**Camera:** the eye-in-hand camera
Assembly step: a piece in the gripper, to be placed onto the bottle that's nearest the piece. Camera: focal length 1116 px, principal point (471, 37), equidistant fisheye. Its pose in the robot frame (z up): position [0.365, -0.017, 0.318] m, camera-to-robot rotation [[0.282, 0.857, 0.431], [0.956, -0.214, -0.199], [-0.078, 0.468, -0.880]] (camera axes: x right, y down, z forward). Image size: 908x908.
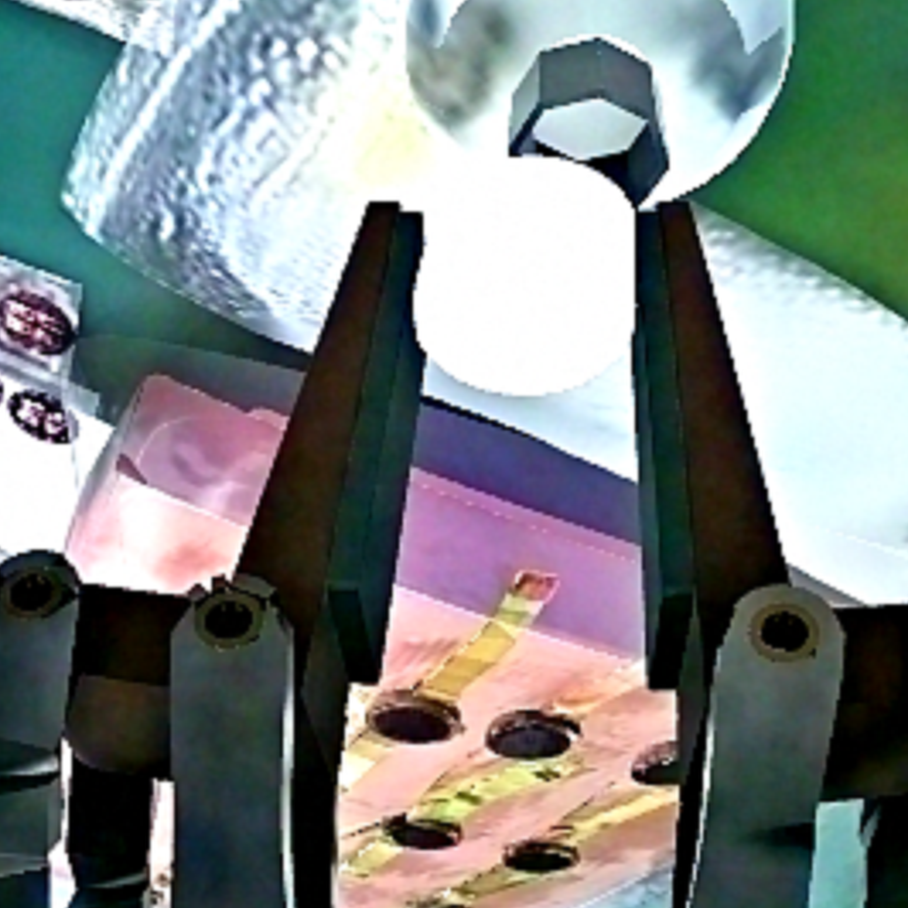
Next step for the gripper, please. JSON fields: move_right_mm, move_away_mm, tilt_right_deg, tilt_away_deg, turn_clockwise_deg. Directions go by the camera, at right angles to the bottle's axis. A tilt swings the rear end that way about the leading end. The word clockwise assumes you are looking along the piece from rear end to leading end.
{"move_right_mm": 7.6, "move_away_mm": -4.0, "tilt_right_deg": 0, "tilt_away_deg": -7, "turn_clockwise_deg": 0}
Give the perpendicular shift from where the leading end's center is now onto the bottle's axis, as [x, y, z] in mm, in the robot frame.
[-2.0, 8.4, 0.0]
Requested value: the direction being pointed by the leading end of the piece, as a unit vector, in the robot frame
[-0.11, 0.03, -0.99]
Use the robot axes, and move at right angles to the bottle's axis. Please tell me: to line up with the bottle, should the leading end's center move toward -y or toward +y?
+y
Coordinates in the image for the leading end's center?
(533, 233)
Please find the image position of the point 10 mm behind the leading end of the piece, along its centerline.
(531, 287)
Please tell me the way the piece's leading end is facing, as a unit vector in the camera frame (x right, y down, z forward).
[0.07, -0.57, 0.82]
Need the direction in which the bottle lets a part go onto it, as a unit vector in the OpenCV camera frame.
[0.08, -0.47, 0.88]
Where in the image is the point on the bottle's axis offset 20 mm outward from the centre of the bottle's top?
(591, 245)
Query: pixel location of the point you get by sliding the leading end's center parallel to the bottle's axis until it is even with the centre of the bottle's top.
(536, 180)
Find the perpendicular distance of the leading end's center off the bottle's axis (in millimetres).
8.6
